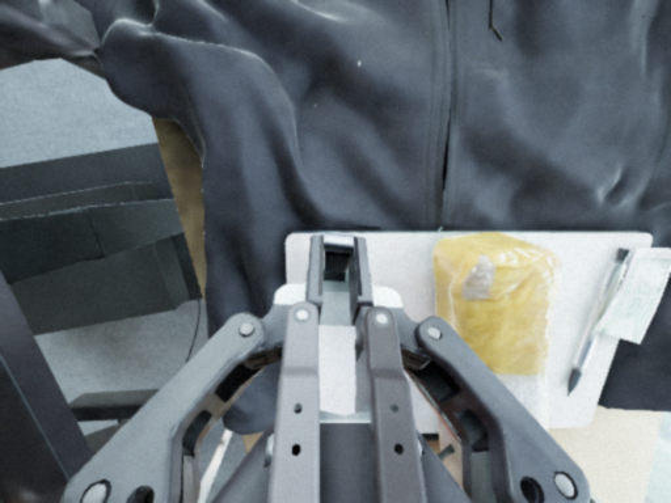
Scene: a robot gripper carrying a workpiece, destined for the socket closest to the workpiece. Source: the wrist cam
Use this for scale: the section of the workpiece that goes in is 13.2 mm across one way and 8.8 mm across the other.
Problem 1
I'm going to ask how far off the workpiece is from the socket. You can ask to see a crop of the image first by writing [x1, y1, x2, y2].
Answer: [250, 190, 390, 330]
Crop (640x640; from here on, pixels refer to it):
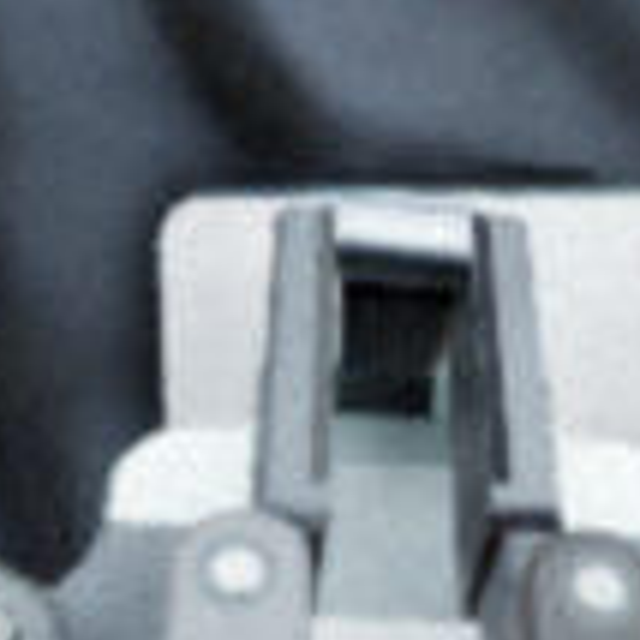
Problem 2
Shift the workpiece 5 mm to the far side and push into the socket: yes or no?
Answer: No. Swing the workpiece's back end 22° to the far side, pivoting on its leading end. Then make that move, and guide it straight in.
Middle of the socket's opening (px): (384, 389)
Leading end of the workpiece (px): (392, 345)
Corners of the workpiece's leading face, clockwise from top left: (340, 312), (446, 318), (445, 379), (336, 372)
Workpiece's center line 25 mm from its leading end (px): (406, 223)
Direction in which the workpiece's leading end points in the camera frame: [-0.05, 0.55, 0.83]
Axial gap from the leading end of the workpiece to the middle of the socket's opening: 11 mm
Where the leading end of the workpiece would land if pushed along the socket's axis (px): (385, 413)
